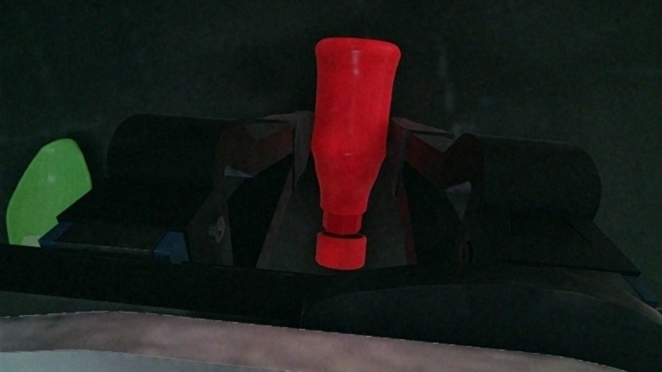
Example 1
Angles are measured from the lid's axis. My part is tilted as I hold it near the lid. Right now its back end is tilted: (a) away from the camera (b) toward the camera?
b
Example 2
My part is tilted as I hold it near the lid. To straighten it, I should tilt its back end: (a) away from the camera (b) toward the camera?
a
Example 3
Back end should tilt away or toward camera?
away
